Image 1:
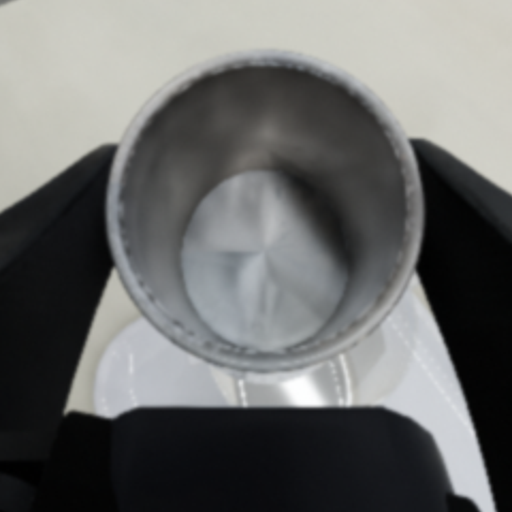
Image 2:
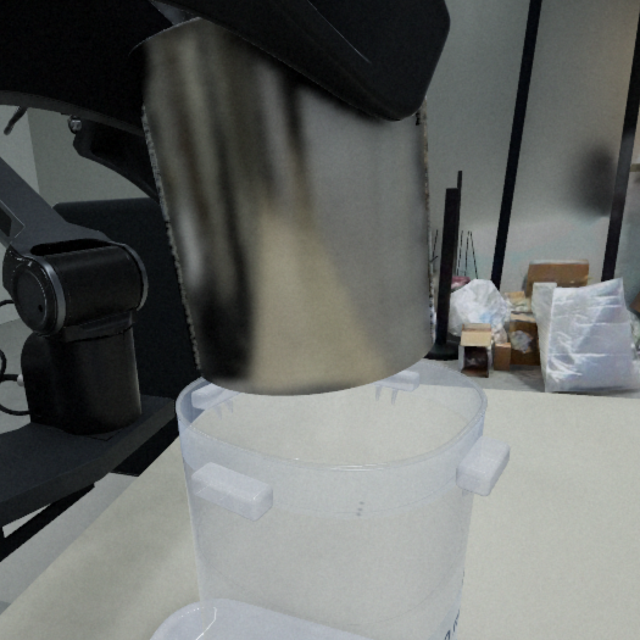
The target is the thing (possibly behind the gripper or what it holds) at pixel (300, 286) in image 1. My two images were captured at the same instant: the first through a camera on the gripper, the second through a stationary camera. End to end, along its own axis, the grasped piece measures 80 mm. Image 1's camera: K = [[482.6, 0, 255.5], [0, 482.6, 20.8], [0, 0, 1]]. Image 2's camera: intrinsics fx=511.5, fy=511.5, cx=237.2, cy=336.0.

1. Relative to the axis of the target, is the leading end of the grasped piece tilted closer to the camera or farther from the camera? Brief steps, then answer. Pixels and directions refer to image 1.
Leading end at (265, 260)
50 mm back along its center line: (264, 217)
If it were straight, that would be at (262, 192)
The difference has a component of 24.2 px closer to the camera
At about 3.53 px/mm, that's 24.2 / 3.53 = 6.9 mm
Its tail end leans asin(6.9 / 50) = 8° that way, so its leading end points farther from the camera
So: Farther

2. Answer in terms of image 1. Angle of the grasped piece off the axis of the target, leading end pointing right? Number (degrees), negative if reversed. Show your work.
Leading end at (265, 260)
50 mm back along its center line: (264, 217)
If it were straight, that would be at (262, 192)
The difference has a component of 3.3 px right
At about 3.65 px/mm, that's 3.3 / 3.65 = 0.9 mm
Its tail end leans asin(0.9 / 50) = 1° that way, so its leading end points left
So: -1

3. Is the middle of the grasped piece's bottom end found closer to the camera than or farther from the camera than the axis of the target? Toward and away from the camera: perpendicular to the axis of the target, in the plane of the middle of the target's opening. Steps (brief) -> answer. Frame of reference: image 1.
Image 1: leading end at (265, 260), target at (300, 286)
Image 2: leading end at (309, 339), target at (326, 390)
Let g be the gap along the axis, d the offset away from image 1's camera, and s the offset to the right in image 1
s ≈ -12.9 mm
In image 1 it looks 6.0 mm out along the axis: 0.3 g + 0.95 d + 0.1 s = 6.0
In image 2 it looks 14.9 mm out along the axis: 0.93 g + 0.23 d - 0.29 s = 14.9
Solving: g = 11.0 mm, d = 4.2 mm
So: Farther

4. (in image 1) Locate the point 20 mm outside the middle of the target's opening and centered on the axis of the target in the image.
(303, 266)

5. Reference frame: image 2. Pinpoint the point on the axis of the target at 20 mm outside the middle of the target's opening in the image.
(325, 319)

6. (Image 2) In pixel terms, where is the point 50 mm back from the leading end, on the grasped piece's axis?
(287, 163)

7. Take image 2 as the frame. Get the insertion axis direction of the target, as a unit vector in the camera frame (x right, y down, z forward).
[0.05, 0.96, 0.27]

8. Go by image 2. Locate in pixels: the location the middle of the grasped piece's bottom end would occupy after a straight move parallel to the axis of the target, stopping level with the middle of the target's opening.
(310, 374)

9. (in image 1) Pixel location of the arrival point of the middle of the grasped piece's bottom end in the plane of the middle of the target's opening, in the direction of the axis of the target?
(265, 271)

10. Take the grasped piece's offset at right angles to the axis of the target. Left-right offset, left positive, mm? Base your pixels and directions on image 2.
4.5 mm

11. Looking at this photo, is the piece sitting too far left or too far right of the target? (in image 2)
It's sitting too far left.
